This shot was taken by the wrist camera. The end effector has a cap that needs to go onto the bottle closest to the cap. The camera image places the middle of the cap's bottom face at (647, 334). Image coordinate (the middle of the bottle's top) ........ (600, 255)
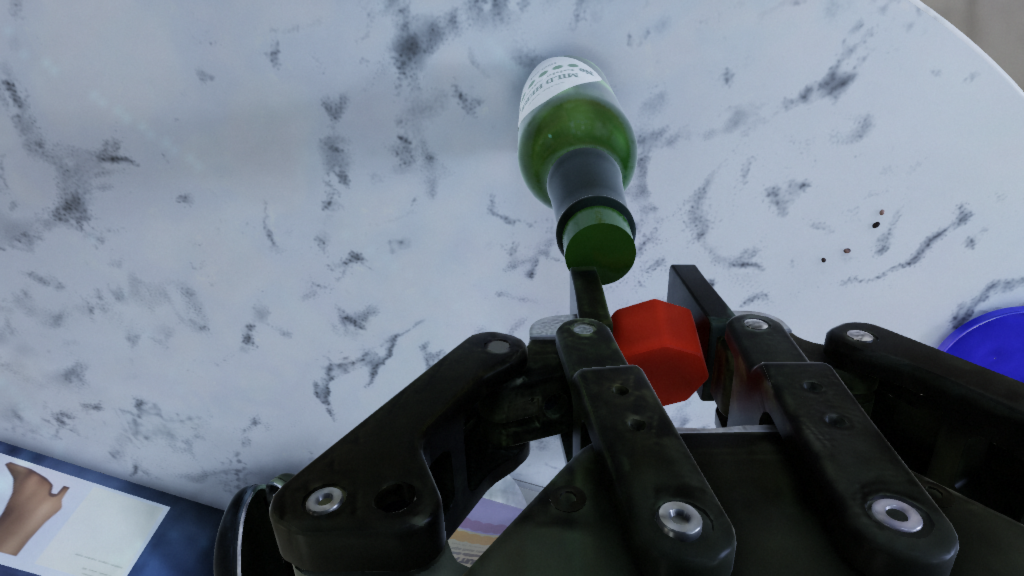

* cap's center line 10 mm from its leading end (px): (654, 365)
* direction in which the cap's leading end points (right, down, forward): [0.00, -0.67, 0.74]
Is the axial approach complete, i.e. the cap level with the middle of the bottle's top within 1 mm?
no
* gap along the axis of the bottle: 0.0269 m
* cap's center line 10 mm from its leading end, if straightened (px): (655, 359)
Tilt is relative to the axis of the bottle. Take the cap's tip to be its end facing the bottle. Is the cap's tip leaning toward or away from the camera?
It's leaning toward the camera.
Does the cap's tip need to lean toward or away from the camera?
It needs to lean away from the camera.
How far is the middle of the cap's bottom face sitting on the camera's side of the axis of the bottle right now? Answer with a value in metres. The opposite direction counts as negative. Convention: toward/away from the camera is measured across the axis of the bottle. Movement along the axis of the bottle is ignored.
-0.0103
